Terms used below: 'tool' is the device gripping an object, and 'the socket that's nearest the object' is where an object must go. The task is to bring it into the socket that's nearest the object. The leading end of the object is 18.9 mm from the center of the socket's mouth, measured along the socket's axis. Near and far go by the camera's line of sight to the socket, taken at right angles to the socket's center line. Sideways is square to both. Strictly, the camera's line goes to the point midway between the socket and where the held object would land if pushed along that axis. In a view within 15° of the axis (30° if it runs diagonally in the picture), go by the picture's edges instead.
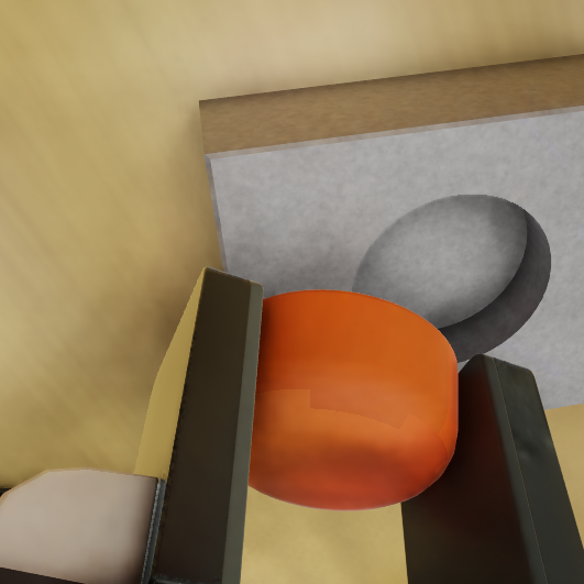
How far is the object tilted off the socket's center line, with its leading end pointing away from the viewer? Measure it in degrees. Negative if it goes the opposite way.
-10

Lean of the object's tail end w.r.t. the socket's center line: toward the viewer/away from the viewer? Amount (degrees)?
10° away

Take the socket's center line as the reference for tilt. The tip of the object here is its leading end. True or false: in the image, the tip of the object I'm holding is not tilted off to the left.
True

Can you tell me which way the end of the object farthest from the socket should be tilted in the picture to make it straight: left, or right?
Right

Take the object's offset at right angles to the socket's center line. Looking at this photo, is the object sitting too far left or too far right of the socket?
It's sitting too far left.

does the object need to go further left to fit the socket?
no

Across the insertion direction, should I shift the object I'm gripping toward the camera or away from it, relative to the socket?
I should shift it away from the camera.

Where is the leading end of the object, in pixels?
(336, 361)

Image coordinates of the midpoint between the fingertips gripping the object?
(336, 371)

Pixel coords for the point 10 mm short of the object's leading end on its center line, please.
(328, 433)

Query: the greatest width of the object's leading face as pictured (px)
240

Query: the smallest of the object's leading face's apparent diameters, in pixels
132

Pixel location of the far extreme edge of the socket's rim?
(477, 356)

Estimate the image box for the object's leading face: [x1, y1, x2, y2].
[219, 286, 457, 420]

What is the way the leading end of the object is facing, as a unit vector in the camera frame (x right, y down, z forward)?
[0.11, -0.77, 0.62]

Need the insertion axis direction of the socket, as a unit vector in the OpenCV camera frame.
[-0.17, -0.56, 0.81]

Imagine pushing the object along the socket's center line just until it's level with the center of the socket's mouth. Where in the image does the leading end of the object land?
(312, 277)

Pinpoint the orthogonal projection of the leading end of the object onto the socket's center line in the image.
(497, 366)

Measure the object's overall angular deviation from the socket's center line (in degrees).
23
